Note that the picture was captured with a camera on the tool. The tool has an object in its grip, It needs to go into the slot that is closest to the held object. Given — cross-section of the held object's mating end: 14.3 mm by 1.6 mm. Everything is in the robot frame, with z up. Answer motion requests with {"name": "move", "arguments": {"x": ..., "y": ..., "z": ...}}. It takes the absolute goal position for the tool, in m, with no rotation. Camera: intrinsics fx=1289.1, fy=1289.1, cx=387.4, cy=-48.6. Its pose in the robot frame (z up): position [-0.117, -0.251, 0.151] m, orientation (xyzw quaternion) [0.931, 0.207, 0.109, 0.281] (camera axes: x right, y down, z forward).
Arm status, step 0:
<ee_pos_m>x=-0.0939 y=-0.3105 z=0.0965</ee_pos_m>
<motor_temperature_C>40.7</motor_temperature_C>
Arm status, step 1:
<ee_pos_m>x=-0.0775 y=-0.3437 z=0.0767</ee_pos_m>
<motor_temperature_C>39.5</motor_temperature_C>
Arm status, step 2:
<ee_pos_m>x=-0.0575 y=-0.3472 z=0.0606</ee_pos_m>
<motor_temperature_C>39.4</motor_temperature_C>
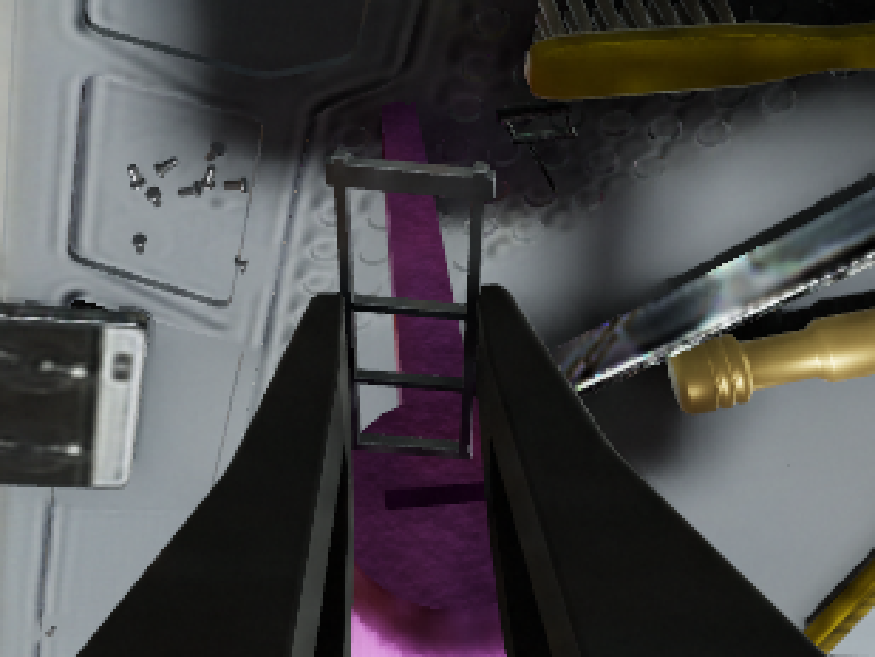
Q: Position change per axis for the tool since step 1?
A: x=0.0200 y=-0.0035 z=-0.0161

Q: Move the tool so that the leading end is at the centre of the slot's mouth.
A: {"name": "move", "arguments": {"x": -0.0525, "y": -0.3475, "z": 0.0645}}
